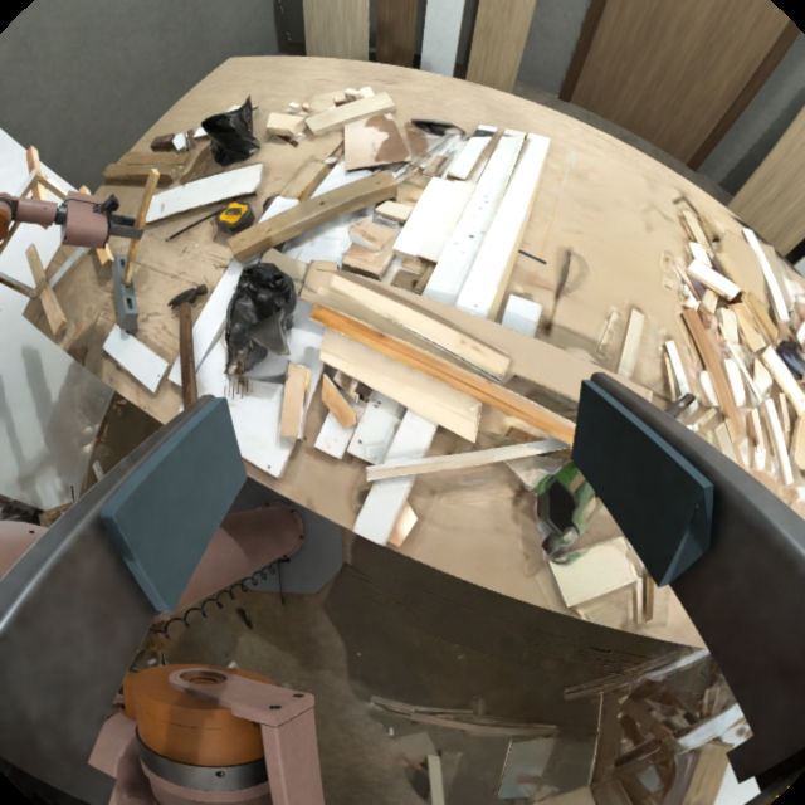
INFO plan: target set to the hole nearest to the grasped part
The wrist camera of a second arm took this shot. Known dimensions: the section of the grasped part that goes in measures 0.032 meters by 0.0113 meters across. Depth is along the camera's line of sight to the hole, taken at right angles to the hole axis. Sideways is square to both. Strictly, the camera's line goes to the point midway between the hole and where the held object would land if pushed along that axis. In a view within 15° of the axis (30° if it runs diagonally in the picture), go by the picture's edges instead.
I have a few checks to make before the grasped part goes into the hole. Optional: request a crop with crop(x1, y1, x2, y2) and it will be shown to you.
crop(60, 210, 190, 340)
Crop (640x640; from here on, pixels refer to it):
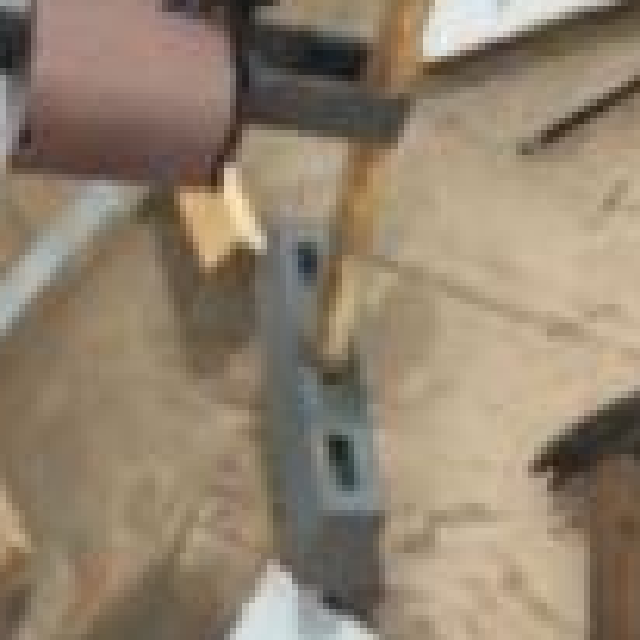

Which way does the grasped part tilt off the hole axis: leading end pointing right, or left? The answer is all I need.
Right

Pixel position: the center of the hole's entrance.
[324, 359]

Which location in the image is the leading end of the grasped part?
[324, 350]

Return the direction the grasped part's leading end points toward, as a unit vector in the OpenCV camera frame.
[-0.59, 0.58, 0.57]

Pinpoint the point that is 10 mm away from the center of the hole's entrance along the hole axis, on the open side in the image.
[330, 343]

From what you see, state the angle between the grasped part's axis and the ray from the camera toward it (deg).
52

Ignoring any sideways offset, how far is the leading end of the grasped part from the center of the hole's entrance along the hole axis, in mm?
Unclear at this size: roughly 0 to 56 mm. A closer look would settle it.

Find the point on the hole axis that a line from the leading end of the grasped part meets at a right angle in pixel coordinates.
[327, 350]
